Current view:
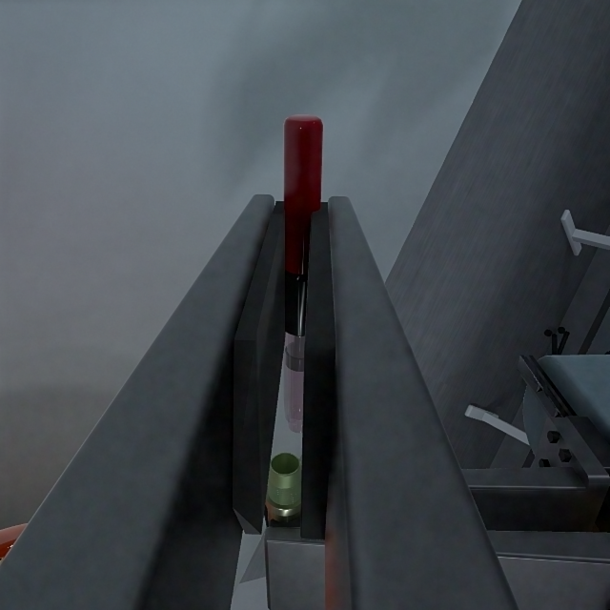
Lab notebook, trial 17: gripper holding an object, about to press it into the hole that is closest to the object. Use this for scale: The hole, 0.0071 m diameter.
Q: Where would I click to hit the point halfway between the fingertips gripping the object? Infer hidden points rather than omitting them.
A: (300, 268)
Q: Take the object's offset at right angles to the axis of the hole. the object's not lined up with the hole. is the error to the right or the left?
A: to the right
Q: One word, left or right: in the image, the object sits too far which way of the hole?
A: right
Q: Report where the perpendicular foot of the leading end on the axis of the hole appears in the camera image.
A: (284, 423)
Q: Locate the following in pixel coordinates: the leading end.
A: (299, 424)
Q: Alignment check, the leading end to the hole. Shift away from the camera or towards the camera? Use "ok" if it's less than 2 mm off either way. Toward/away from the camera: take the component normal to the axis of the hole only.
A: ok
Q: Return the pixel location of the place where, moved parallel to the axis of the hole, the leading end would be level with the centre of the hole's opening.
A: (298, 464)
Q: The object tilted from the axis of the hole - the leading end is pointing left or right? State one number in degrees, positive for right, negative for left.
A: 0
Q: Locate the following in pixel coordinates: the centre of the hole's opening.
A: (285, 463)
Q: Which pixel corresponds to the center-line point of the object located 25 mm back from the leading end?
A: (300, 342)
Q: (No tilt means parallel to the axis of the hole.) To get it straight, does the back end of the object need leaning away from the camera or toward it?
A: Away from the camera
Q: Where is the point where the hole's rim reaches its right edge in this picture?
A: (299, 463)
